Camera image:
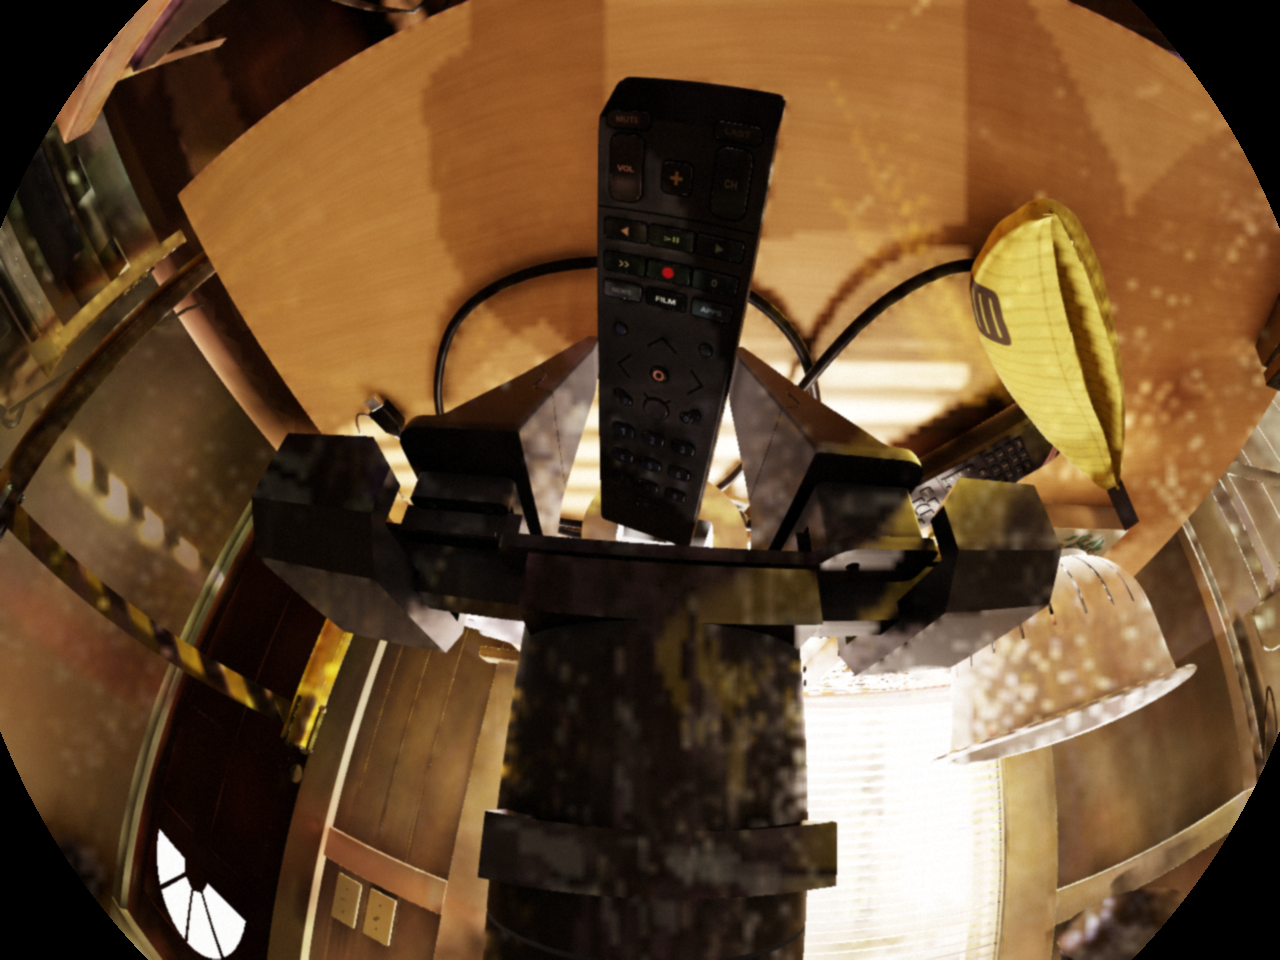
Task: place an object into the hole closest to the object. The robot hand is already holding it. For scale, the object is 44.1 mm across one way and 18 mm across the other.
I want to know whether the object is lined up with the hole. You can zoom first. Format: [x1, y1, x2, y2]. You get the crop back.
[410, 150, 830, 570]
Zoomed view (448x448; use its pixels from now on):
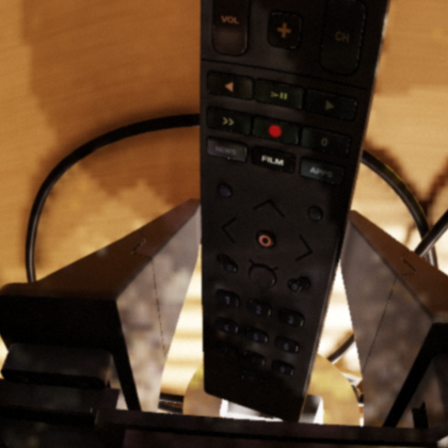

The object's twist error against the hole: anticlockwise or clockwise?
The twist error is clockwise.

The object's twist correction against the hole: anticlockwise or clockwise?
The twist correction is anticlockwise.

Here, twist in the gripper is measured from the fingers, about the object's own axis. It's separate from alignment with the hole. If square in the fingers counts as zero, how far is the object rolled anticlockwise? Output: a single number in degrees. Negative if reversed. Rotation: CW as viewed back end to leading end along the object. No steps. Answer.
-18

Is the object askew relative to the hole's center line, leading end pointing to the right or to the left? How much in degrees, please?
1° right

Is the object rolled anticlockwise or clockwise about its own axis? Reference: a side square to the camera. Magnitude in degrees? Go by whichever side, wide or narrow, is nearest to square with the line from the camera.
15° clockwise

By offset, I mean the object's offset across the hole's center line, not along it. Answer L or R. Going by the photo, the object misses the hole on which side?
L

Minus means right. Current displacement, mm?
8.6 mm

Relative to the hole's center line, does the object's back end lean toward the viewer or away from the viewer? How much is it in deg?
0°
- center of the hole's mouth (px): (273, 407)
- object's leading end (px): (256, 395)
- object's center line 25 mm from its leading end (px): (260, 360)
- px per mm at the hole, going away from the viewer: 1.8
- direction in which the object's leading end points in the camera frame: [-0.05, 0.64, 0.77]
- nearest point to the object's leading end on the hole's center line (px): (275, 396)
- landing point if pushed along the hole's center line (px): (254, 406)
